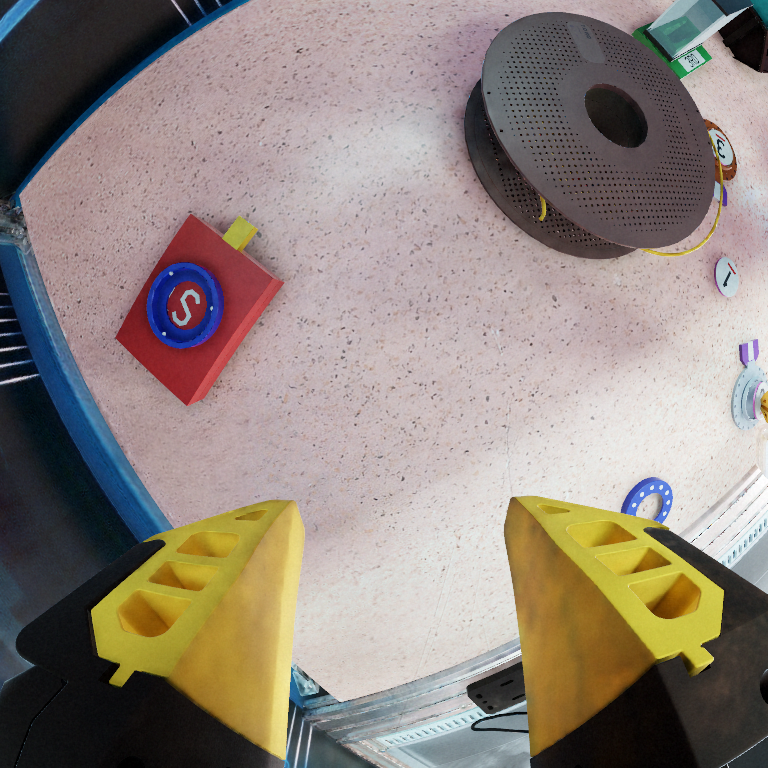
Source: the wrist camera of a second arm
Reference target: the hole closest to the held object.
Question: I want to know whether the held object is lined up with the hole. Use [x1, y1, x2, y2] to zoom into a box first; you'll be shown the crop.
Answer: [668, 350, 768, 450]
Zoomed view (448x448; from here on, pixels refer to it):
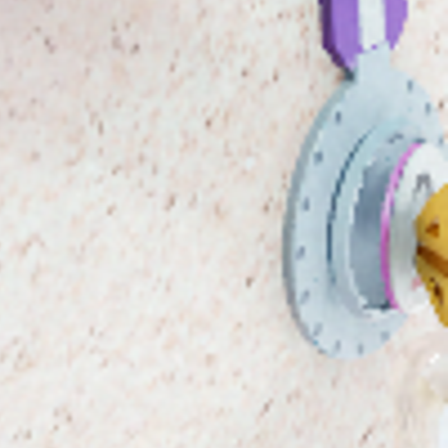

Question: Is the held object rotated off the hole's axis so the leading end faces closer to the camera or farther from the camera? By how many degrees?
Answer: 8.7° closer

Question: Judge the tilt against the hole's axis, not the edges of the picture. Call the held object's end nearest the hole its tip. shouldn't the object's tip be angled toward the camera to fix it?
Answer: no

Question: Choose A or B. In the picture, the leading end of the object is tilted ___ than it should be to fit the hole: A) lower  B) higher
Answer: A

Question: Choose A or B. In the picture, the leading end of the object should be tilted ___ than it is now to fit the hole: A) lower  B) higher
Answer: B

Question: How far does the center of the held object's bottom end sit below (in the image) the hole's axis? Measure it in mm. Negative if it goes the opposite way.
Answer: 0.1

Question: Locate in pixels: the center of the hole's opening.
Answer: (397, 223)

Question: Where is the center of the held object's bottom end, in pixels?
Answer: (411, 227)

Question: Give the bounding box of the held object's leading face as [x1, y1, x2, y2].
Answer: [378, 142, 441, 311]

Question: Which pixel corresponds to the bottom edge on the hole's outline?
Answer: (378, 309)

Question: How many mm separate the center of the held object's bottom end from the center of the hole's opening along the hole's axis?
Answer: 5.0 mm
